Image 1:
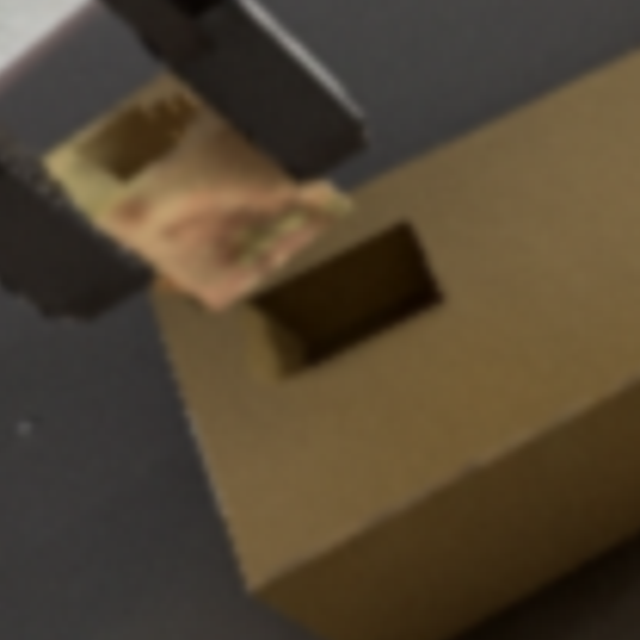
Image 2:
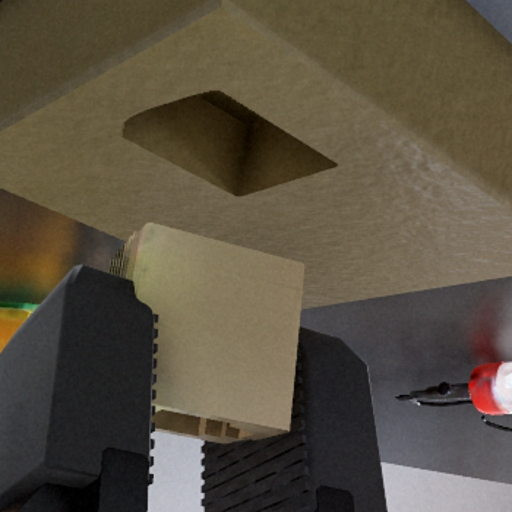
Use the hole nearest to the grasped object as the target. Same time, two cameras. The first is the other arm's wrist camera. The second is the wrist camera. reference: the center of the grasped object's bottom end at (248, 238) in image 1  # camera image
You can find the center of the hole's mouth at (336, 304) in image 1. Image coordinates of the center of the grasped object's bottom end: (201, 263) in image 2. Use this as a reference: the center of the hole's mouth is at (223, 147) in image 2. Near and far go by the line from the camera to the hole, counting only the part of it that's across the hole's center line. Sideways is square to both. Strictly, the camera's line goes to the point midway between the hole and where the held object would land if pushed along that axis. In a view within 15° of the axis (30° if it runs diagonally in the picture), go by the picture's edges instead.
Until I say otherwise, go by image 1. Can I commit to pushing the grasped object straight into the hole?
No. Twist the grasped object 21° clockwise, as seen from its rear end. Then guide it straight in.

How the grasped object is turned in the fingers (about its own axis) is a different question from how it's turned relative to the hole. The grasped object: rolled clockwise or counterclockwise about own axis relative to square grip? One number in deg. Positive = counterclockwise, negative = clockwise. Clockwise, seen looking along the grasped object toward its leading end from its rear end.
9

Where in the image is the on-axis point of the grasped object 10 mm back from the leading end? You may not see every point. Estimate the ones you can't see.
(174, 180)

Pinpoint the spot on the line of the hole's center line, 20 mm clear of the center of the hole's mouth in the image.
(200, 195)

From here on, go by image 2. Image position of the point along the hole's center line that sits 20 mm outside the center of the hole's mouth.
(196, 333)

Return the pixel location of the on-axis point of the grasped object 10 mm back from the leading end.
(188, 362)

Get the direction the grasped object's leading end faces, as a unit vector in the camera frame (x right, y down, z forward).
[0.12, -0.93, 0.34]

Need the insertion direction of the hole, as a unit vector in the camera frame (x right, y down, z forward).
[0.14, -0.94, 0.31]

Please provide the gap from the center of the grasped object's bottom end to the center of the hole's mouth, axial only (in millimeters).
12.9

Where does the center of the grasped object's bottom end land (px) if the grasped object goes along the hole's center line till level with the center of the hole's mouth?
(219, 146)

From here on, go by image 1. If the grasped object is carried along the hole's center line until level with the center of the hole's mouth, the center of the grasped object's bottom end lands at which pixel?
(333, 307)

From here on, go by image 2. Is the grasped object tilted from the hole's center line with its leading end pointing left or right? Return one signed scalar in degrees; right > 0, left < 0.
-1
